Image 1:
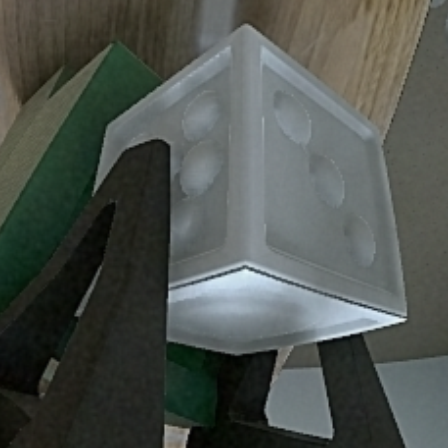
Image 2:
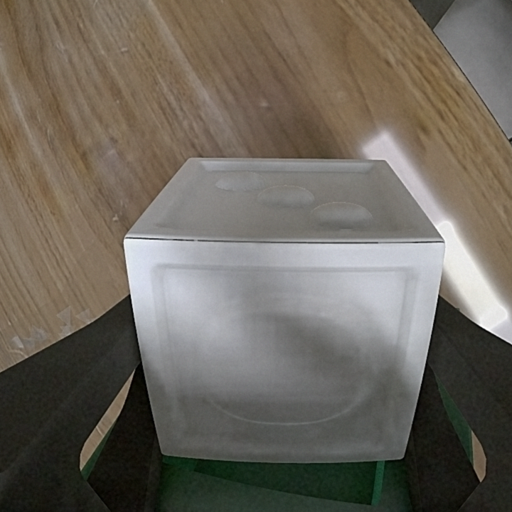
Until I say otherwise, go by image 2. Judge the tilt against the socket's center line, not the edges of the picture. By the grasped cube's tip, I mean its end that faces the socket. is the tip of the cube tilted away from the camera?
no
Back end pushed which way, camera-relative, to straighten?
Toward the camera.
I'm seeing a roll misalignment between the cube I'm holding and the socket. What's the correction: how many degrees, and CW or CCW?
13° CW
